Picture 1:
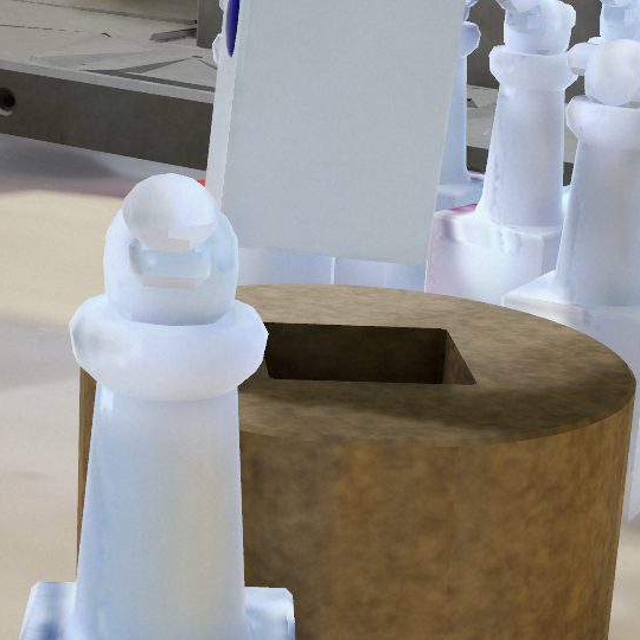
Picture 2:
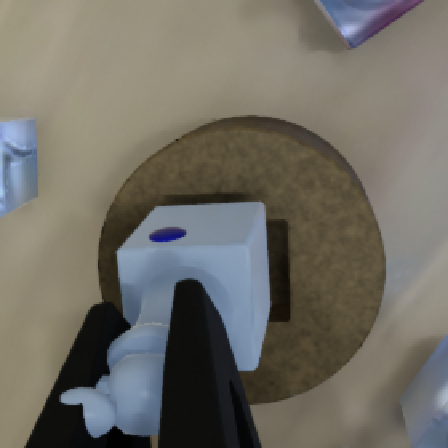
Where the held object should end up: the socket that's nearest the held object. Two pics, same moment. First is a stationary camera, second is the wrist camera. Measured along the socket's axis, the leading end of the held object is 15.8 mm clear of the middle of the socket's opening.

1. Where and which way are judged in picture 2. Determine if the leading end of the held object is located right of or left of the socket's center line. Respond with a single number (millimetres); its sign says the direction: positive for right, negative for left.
-4.0

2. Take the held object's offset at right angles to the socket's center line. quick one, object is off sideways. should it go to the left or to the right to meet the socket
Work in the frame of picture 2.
to the right

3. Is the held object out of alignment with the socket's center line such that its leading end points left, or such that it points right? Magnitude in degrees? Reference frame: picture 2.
Right, 1°

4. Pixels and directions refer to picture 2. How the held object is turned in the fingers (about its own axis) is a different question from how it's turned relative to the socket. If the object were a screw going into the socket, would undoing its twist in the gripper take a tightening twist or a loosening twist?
It would take a loosening twist of 8 degrees.

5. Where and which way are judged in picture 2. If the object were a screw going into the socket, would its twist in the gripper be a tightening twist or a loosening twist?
It would be a tightening twist of 8 degrees.

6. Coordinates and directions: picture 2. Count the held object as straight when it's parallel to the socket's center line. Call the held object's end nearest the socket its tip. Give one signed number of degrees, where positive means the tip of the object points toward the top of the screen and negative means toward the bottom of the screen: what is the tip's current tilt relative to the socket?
4

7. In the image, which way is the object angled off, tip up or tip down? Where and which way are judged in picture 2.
Tip up

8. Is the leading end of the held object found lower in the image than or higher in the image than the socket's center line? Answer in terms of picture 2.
Higher
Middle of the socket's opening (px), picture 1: (362, 352)
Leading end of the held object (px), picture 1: (311, 230)
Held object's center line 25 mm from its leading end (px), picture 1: (338, 19)
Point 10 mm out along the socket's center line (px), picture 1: (368, 273)
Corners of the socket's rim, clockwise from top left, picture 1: (255, 321), (446, 328), (478, 385), (269, 379)
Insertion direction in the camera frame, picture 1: [-0.09, 0.94, 0.32]
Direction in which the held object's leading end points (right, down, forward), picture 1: [-0.16, 0.93, 0.33]
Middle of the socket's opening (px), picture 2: (236, 271)
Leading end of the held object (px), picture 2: (212, 256)
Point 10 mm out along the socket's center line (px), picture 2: (232, 282)
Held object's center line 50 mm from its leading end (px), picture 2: (168, 348)
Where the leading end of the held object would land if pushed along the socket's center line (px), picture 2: (220, 241)
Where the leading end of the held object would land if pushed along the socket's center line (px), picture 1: (304, 358)

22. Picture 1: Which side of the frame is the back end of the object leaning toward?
Right

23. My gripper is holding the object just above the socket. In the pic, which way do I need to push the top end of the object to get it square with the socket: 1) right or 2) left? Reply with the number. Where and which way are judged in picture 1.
2
